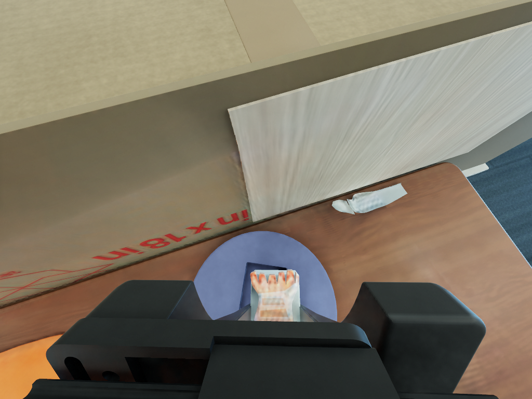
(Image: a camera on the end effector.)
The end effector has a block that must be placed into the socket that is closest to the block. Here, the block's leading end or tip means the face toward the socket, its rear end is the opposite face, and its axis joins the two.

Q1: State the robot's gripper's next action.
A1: Swing the block's rear end 5 degrees up in the image, pivoting on its leading end. Turn it 8 degrees clockwise, as seen from its rear end. Move the block 11.7 mm left and 2.0 mm up in the image. Then guide it straight in.
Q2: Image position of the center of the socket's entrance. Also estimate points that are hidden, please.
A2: (261, 306)
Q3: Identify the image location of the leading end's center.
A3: (275, 312)
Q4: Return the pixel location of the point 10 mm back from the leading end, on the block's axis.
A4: (275, 317)
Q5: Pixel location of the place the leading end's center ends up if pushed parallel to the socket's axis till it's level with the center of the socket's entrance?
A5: (274, 308)
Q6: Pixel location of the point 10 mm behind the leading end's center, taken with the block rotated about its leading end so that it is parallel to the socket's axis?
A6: (275, 316)
